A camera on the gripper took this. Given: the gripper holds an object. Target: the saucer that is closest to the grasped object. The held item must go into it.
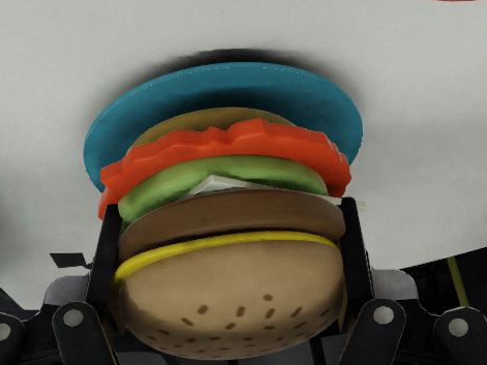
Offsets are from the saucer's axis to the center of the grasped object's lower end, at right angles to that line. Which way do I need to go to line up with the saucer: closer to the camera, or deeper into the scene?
Deeper into the scene.

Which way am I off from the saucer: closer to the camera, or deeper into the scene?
Closer to the camera.

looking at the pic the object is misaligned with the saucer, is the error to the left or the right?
to the left

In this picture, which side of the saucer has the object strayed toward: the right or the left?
It has strayed toward the left.

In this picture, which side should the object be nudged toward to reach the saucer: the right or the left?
It should be nudged toward the right.
